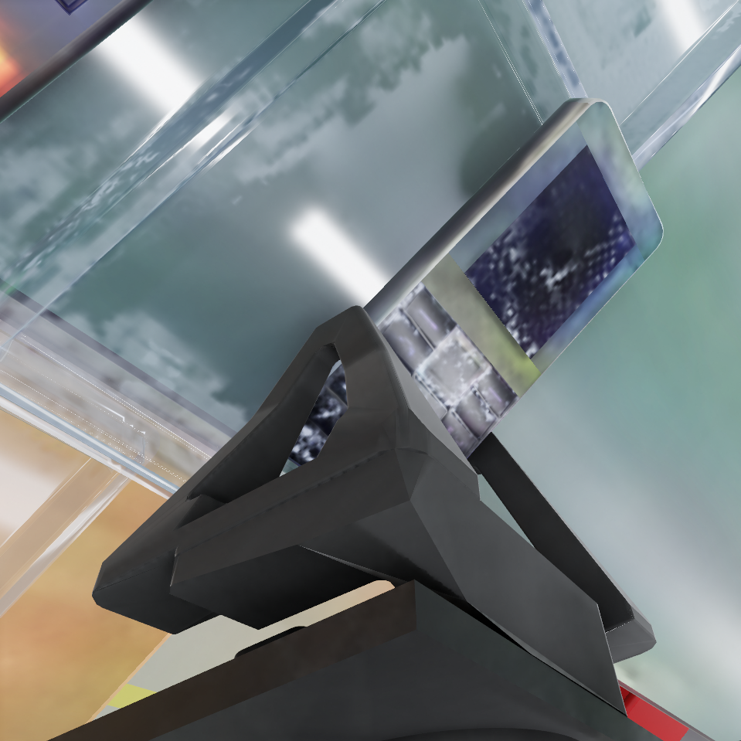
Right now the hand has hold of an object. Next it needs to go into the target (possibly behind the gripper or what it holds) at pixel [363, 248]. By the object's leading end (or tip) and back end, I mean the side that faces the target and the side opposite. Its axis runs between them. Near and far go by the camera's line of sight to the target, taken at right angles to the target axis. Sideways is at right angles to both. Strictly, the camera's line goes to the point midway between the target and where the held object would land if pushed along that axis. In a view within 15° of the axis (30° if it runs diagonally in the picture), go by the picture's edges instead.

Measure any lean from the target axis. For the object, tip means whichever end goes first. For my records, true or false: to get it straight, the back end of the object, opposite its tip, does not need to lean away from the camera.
True
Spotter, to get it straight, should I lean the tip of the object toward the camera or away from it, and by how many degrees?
Away from the camera, 2°
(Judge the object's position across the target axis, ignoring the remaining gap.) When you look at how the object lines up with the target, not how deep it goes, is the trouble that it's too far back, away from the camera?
Yes
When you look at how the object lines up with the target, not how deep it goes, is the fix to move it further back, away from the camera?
No
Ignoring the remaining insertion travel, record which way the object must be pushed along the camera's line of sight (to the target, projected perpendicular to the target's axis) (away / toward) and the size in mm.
Toward, 34.5 mm
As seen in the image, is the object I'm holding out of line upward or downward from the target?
downward
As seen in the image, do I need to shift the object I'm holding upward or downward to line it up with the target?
upward
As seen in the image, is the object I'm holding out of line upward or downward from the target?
downward
